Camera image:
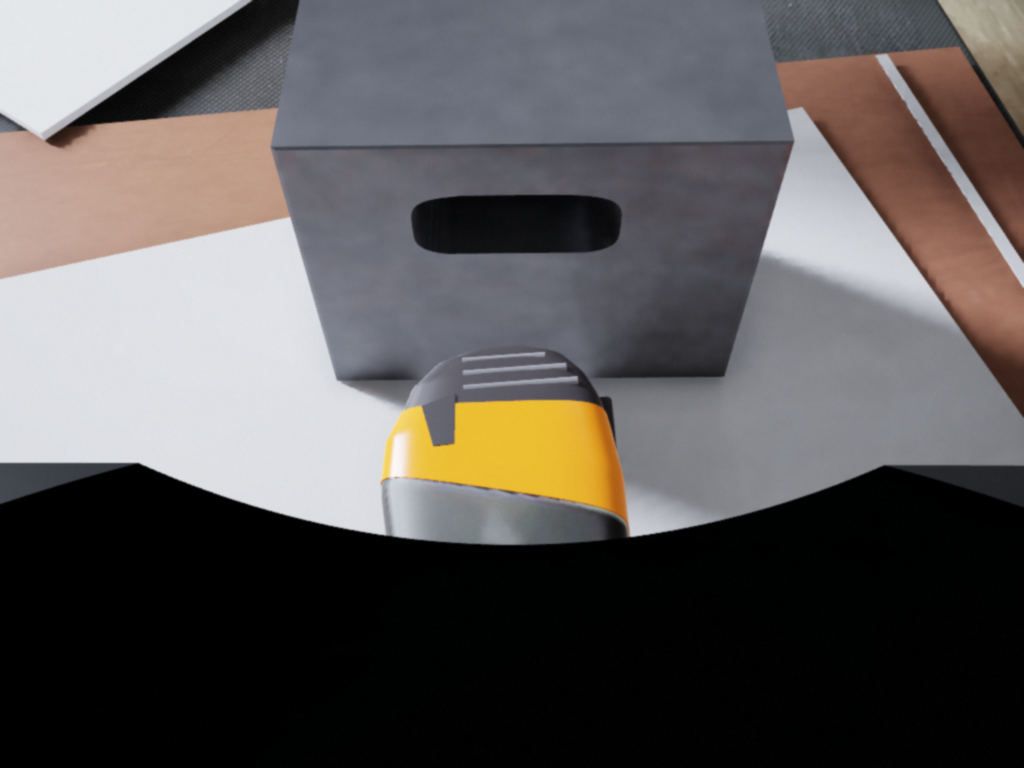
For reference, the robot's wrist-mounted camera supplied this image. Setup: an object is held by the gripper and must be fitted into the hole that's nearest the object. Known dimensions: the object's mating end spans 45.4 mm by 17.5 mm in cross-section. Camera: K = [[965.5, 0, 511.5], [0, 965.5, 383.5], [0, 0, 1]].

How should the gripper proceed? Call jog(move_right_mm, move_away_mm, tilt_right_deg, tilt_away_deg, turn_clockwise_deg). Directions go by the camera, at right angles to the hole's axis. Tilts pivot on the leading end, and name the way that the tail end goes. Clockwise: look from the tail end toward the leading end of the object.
jog(3.1, -3.9, -1, 1, 8)
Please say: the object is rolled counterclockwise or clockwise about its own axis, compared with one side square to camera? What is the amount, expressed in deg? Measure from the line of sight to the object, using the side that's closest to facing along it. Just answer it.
counterclockwise, 8.7 deg
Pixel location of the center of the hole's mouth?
(516, 225)
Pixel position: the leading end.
(502, 364)
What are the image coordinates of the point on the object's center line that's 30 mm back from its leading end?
(504, 493)
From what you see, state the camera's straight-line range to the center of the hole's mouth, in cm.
21.7 cm
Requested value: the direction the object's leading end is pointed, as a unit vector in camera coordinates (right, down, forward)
[-0.02, -0.81, 0.58]
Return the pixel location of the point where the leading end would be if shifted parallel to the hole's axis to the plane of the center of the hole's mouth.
(502, 237)
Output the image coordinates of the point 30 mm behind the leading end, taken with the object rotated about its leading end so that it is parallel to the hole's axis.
(502, 495)
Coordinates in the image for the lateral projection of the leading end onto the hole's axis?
(517, 353)
